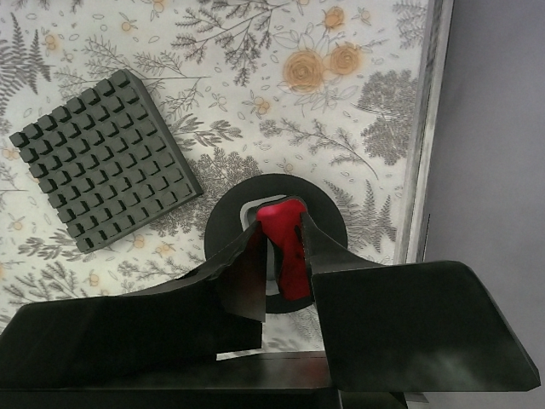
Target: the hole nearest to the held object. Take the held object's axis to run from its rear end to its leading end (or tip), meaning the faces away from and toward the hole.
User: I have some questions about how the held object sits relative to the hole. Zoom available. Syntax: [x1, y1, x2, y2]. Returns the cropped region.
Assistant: [210, 170, 400, 360]
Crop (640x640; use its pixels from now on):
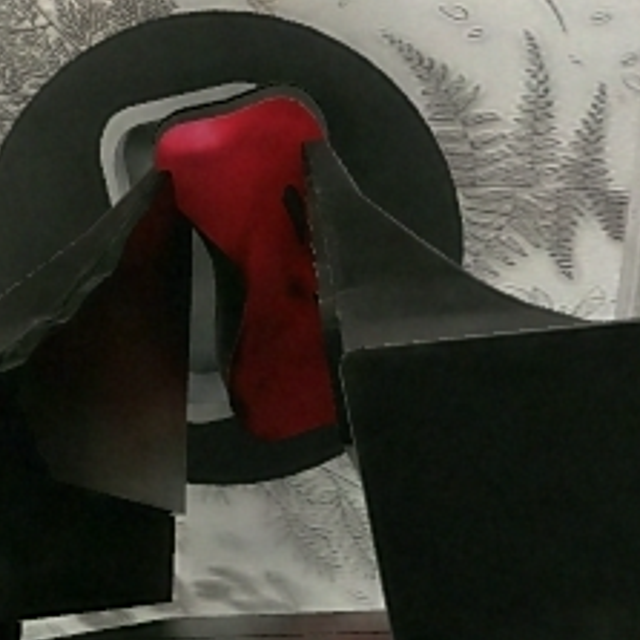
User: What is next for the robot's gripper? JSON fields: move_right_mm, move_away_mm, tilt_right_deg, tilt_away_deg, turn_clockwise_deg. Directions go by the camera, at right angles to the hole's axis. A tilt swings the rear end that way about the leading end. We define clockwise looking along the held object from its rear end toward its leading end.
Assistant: {"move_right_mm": -12.8, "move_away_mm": 5.7, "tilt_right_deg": 1, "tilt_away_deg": -5, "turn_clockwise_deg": 3}
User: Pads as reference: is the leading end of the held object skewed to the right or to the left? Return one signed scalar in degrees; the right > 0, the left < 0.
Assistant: -6.6
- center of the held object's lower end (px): (268, 240)
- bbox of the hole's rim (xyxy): [103, 94, 331, 411]
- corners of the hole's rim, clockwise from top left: (103, 132), (268, 94), (331, 377), (172, 411)
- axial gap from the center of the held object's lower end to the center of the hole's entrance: 8.6 mm
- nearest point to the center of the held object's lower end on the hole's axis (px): (218, 267)
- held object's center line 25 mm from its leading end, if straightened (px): (276, 274)
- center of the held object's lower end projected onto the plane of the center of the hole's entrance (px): (265, 230)
